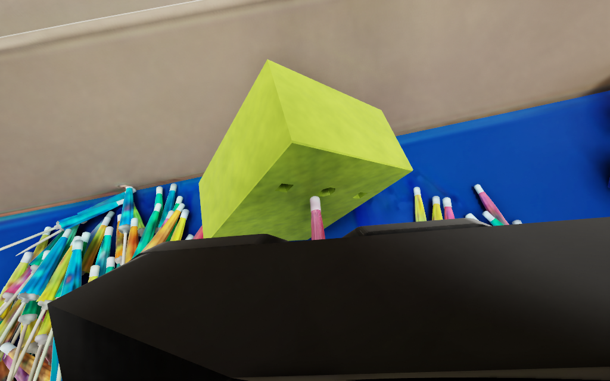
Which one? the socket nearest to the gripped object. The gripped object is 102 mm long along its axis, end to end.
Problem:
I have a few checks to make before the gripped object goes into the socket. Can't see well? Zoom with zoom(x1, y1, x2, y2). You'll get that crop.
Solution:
zoom(270, 170, 370, 270)
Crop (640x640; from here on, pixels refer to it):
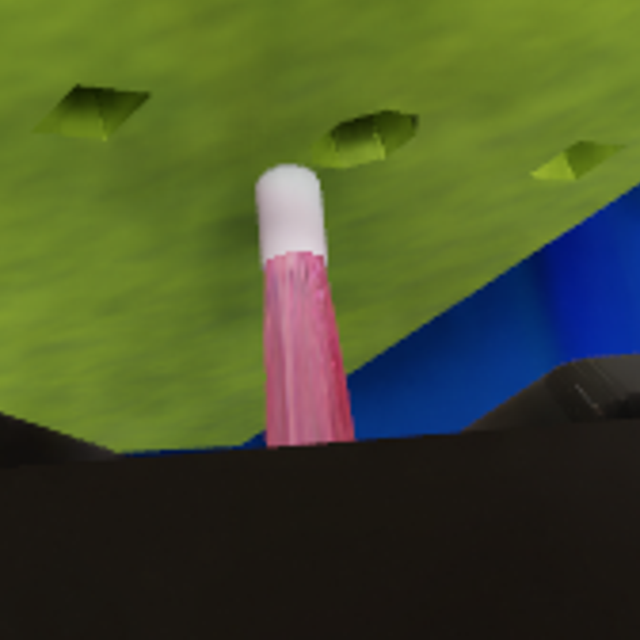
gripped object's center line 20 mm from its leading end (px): [307, 409]
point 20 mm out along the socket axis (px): [439, 363]
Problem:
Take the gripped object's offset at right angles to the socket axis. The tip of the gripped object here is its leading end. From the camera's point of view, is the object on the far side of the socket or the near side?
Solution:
The near side
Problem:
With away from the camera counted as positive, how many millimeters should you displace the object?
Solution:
4.6 mm
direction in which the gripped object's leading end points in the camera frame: [-0.06, -0.85, 0.52]
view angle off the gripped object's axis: 60°
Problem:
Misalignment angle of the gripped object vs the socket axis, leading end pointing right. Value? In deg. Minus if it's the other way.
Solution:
+10
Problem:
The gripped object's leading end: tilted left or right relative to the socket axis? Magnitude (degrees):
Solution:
right, 10°
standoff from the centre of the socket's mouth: 2.7 mm
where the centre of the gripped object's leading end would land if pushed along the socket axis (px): [277, 143]
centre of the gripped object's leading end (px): [286, 173]
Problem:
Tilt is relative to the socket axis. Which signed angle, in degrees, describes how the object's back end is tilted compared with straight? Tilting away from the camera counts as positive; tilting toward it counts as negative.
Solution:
-7°
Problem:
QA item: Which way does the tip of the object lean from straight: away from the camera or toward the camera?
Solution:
The tip leans 7° away from the camera.
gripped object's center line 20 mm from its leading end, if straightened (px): [359, 408]
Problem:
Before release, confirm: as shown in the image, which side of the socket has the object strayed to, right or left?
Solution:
Left
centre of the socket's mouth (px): [364, 140]
